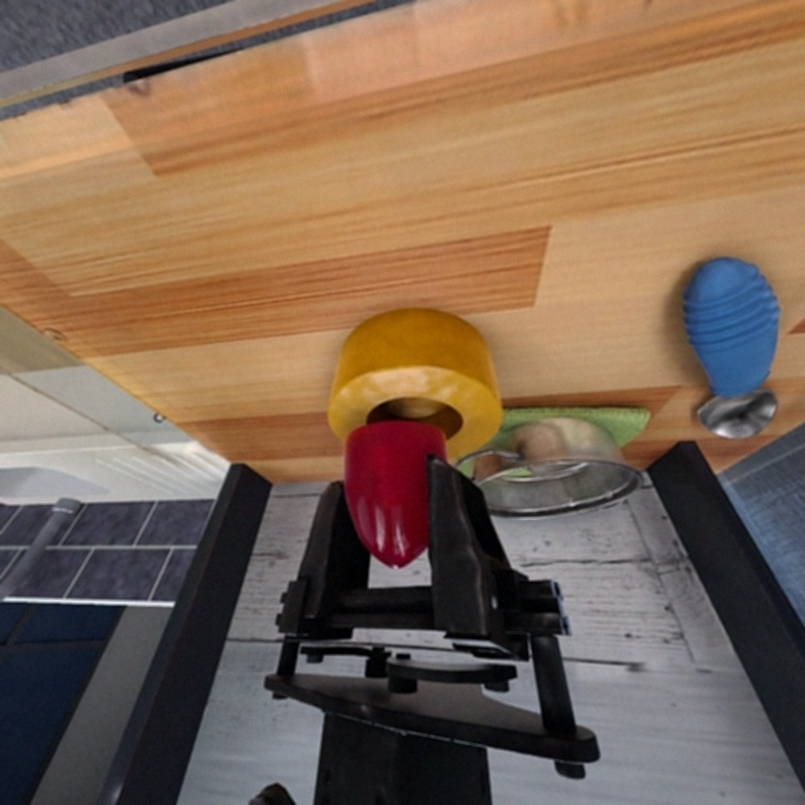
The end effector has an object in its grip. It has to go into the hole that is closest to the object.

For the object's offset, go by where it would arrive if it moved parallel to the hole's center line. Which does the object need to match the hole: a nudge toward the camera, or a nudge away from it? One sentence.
It needs a nudge away from the camera.
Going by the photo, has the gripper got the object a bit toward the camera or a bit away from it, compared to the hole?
A bit toward the camera, 3.3 mm.
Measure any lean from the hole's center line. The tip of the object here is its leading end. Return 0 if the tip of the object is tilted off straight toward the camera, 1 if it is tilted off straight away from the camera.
0
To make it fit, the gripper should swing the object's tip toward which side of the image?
Right
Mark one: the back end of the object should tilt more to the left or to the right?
left
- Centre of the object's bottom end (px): (394, 442)
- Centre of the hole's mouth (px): (414, 426)
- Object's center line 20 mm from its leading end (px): (397, 491)
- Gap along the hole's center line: 10.0 mm
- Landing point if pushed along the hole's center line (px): (395, 422)
